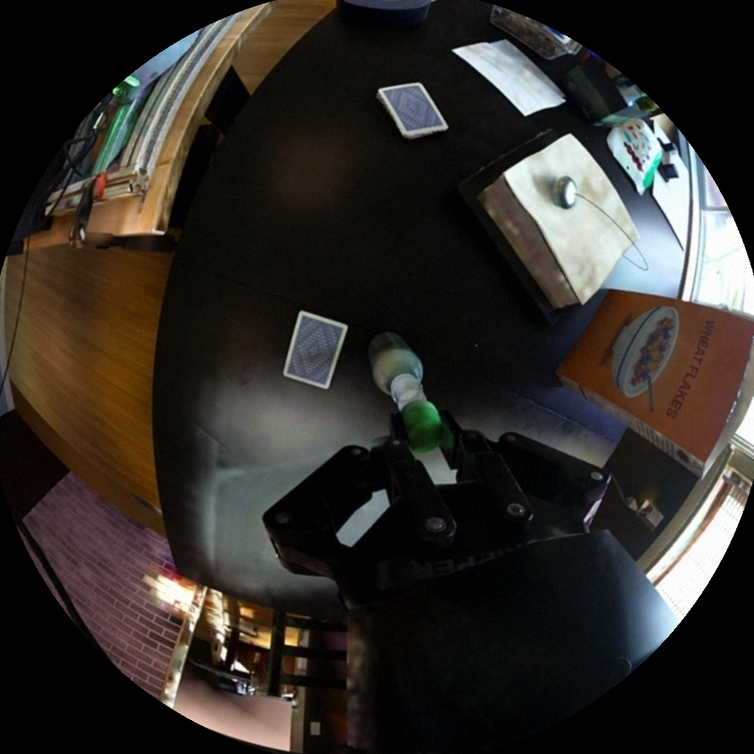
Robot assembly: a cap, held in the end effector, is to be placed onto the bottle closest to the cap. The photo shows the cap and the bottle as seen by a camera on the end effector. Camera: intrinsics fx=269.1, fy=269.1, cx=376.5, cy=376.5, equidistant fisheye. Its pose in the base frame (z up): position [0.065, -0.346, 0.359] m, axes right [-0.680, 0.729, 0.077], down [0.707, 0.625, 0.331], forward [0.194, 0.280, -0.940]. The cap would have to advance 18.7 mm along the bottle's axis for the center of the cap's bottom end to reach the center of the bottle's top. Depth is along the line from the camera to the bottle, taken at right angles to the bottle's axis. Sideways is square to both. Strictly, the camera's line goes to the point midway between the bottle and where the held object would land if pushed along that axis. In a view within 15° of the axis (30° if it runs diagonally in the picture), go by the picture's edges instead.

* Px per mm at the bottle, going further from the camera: 1.2

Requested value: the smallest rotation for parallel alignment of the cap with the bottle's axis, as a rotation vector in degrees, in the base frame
[4, -7, 0]

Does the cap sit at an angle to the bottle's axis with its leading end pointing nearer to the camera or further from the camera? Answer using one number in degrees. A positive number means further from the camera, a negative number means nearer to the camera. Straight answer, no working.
-7
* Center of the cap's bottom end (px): [417, 415]
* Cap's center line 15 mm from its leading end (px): [421, 430]
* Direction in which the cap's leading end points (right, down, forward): [-0.05, -0.46, 0.89]

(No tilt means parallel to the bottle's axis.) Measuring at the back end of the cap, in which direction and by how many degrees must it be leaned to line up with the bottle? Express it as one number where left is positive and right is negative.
-5°

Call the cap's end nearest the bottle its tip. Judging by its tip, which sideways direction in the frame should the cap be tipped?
Left

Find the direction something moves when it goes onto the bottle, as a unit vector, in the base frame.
[0.00, 0.00, -1.00]
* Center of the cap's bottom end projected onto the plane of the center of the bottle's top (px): [412, 403]
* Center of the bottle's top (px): [412, 403]
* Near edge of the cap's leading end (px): [410, 401]
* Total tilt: 8 deg
